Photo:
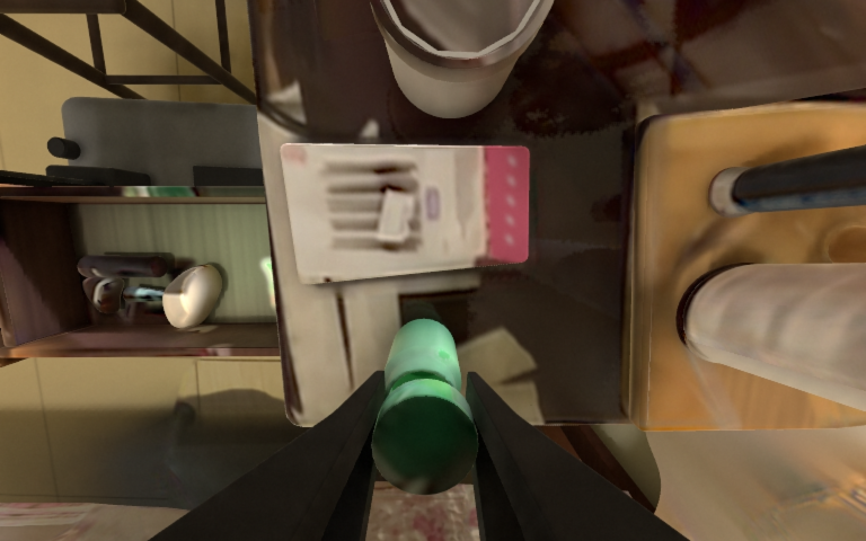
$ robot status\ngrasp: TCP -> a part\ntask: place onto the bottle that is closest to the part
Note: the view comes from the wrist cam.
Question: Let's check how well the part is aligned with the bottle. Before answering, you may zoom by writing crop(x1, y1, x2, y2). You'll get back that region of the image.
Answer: crop(370, 340, 520, 490)
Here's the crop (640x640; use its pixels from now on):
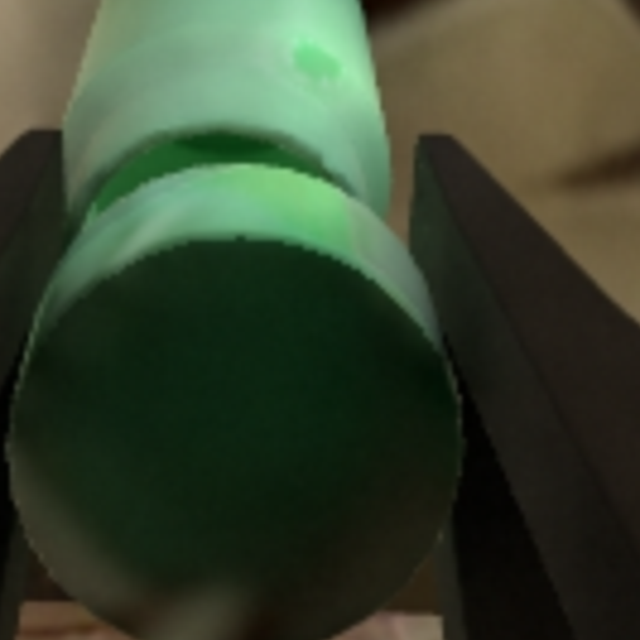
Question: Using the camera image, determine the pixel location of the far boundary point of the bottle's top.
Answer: [213, 412]
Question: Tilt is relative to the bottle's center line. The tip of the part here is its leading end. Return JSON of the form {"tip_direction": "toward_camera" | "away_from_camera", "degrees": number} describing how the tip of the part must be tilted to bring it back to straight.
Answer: {"tip_direction": "toward_camera", "degrees": 3}
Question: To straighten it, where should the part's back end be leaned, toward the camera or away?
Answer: It should be leaned away from the camera.
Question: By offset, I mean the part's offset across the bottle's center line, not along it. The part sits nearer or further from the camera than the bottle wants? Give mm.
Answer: Further, 1 mm.
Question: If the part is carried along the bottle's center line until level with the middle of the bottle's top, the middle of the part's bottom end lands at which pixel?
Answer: [238, 285]
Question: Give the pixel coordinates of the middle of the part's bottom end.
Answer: [236, 355]
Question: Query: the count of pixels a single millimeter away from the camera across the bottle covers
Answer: 11.8
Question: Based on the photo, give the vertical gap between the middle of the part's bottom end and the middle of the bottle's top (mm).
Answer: 9 mm
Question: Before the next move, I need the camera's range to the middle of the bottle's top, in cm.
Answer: 11.4 cm
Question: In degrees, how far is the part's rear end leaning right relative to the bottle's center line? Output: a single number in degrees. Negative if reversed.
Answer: 1
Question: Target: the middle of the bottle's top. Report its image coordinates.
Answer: [218, 267]
